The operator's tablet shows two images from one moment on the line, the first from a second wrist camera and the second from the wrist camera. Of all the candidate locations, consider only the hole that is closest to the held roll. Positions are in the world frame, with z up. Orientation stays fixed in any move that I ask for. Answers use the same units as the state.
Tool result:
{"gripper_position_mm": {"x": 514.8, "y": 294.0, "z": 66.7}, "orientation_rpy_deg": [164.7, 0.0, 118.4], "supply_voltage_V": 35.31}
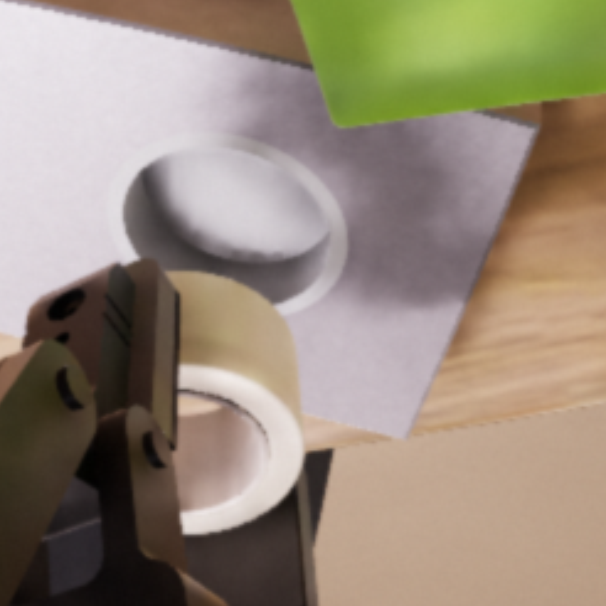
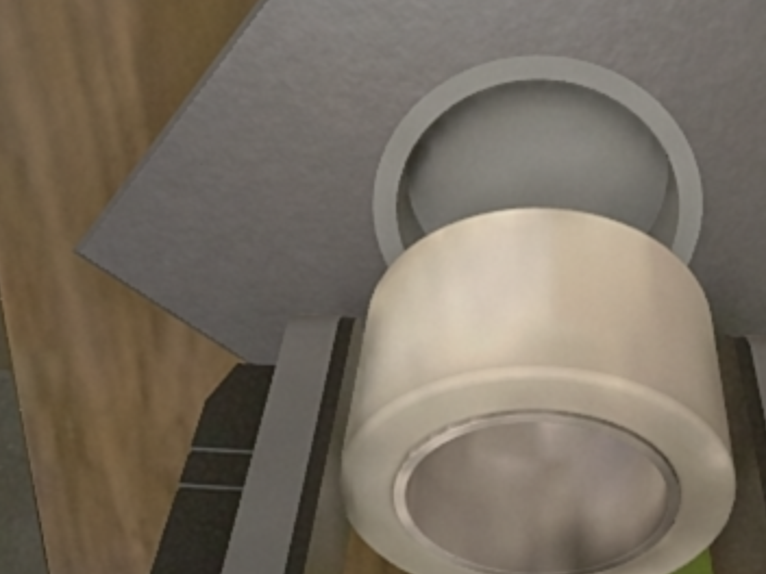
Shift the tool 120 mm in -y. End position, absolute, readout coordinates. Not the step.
{"x": 514.8, "y": 174.0, "z": 66.7}
